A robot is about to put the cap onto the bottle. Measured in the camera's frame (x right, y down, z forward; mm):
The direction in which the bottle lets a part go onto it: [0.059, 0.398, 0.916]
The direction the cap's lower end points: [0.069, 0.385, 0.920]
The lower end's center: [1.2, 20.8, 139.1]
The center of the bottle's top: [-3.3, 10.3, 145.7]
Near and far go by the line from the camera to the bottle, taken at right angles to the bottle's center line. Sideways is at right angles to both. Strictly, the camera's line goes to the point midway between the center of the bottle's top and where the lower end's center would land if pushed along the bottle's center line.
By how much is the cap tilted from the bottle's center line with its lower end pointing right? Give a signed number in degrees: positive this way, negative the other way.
1
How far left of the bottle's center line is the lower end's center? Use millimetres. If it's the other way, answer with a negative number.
-1.9
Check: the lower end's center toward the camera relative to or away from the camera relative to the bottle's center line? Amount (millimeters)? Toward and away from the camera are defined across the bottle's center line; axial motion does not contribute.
Toward, 12.9 mm
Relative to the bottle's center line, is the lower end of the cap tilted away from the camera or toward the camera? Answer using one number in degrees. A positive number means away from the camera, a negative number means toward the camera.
1
